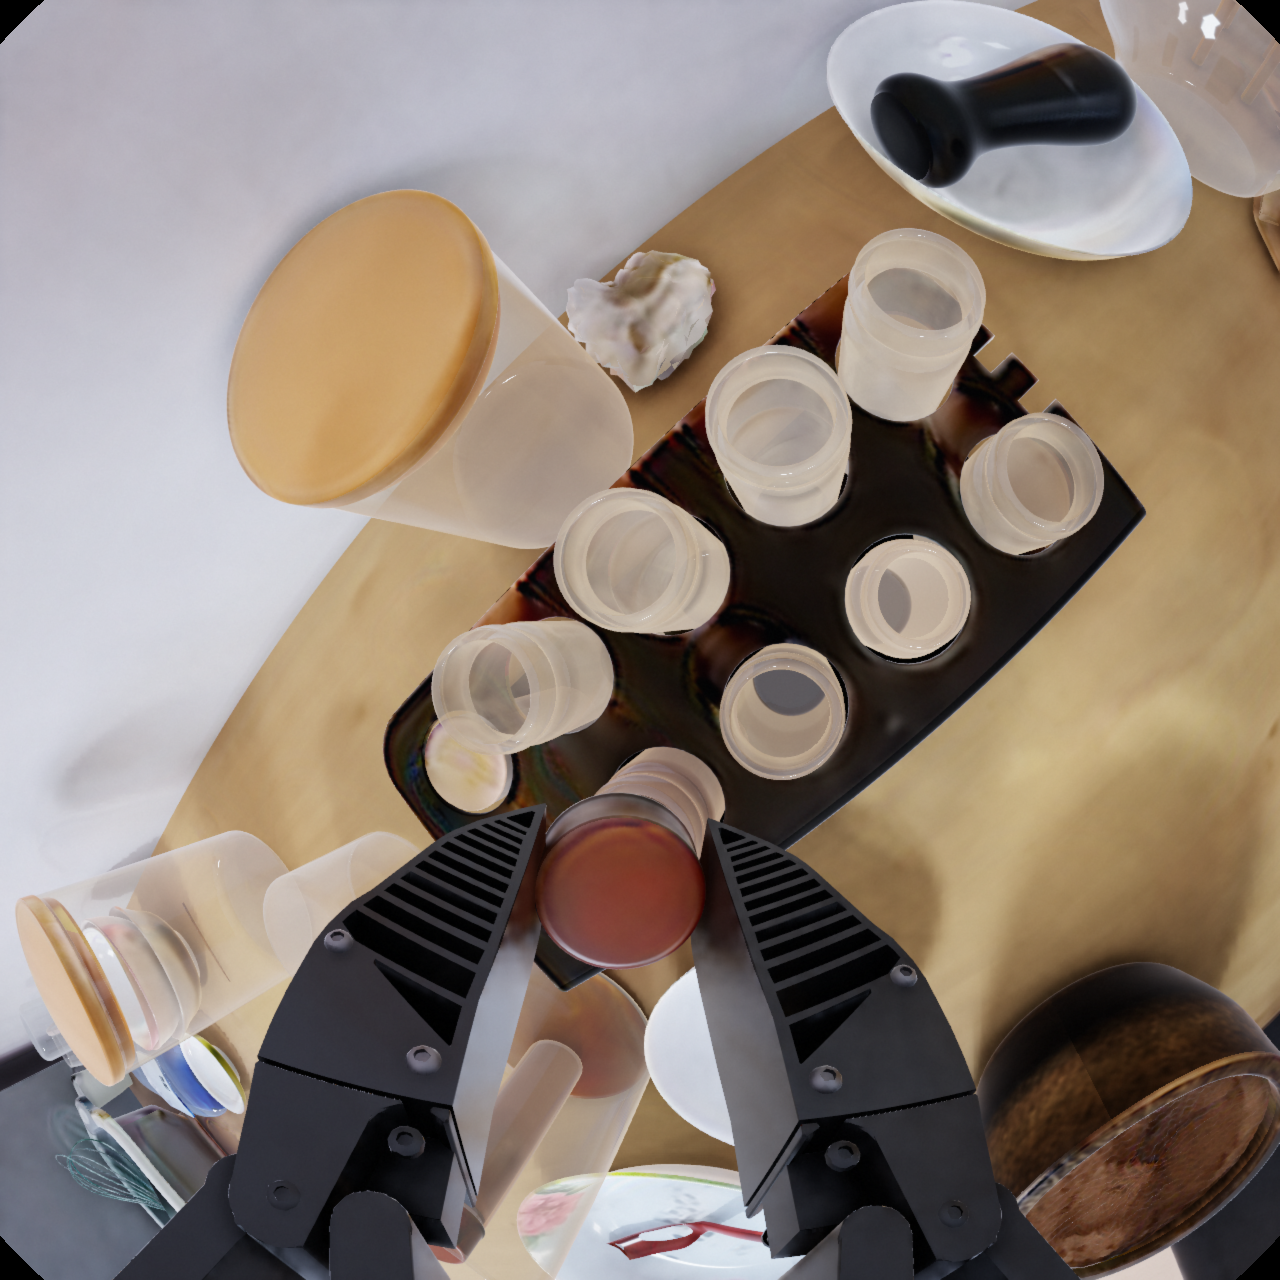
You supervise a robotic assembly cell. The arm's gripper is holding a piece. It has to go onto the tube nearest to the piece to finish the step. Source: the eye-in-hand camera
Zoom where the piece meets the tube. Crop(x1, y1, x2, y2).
crop(480, 720, 750, 990)
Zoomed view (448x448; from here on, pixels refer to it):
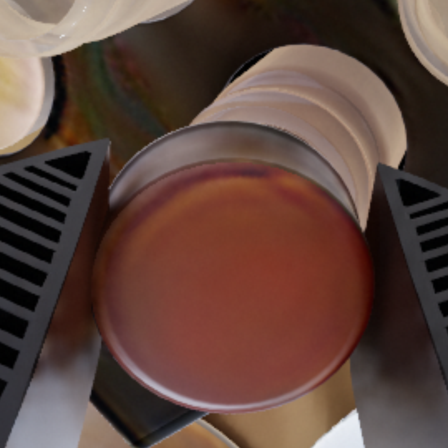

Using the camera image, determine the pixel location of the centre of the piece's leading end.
(228, 245)

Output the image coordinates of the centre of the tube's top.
(257, 204)

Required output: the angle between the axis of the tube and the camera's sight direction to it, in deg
27

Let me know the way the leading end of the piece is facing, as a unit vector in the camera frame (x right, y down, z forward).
[-0.07, 0.01, 1.00]

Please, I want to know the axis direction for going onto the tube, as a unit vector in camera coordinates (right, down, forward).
[0.27, -0.04, 0.96]

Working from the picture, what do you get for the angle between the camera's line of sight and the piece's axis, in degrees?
21

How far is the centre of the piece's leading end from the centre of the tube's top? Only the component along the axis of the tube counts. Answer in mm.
12.8 mm

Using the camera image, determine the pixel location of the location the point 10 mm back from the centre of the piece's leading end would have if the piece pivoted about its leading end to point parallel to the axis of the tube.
(200, 280)

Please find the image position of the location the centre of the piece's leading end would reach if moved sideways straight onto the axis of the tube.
(226, 242)

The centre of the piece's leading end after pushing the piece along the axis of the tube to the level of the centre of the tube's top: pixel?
(259, 207)

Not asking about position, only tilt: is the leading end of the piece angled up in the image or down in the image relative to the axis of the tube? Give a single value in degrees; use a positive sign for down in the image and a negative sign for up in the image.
3

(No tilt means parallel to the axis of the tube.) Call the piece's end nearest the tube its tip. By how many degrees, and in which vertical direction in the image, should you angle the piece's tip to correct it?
3° up

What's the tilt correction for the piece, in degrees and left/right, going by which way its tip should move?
19° right

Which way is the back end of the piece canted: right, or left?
It's canted right.

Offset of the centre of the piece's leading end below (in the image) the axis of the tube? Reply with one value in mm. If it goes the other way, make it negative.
0.4
